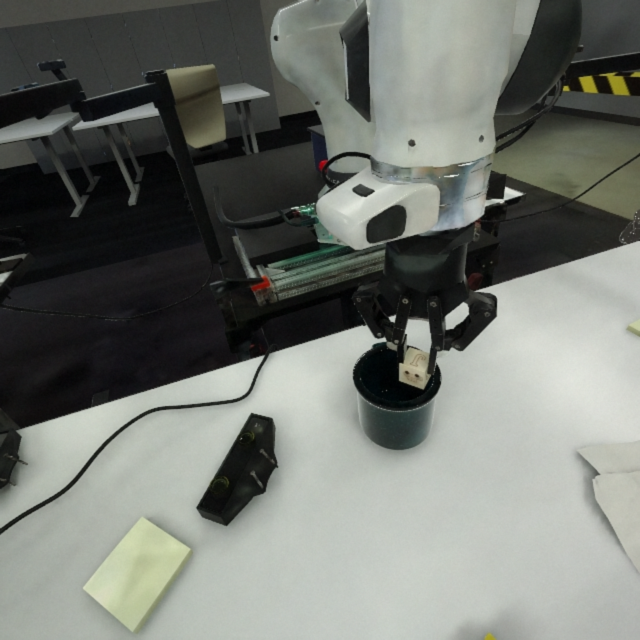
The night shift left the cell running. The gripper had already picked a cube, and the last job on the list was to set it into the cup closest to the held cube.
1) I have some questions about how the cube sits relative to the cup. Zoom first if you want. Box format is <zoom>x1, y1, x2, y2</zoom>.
<zoom>300, 250, 510, 460</zoom>
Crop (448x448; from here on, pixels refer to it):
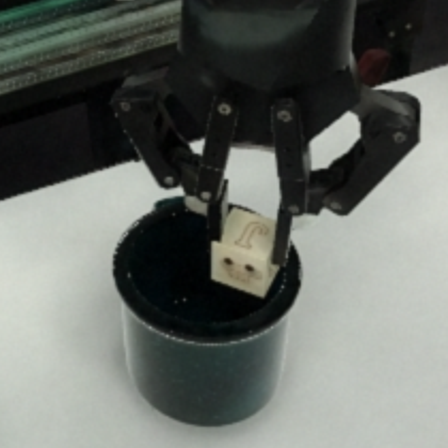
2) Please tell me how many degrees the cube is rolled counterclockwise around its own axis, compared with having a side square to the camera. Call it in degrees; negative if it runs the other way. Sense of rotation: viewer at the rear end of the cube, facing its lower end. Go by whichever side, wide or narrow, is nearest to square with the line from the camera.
-19
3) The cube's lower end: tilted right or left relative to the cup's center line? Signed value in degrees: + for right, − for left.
0
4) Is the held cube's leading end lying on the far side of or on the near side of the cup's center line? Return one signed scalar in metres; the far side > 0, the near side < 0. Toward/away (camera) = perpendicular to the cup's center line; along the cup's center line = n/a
-0.004
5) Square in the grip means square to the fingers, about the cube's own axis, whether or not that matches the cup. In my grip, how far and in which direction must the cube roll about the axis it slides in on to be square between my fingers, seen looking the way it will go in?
13° counterclockwise
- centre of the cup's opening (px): [205, 261]
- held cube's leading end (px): [247, 270]
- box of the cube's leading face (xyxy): [210, 244, 283, 298]
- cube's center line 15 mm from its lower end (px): [248, 251]
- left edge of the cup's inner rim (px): [128, 256]
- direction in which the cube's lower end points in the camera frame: [0.13, 0.77, 0.62]
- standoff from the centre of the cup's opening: 0.001 m
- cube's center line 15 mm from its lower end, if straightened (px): [248, 251]
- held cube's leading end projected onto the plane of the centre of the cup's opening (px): [246, 271]
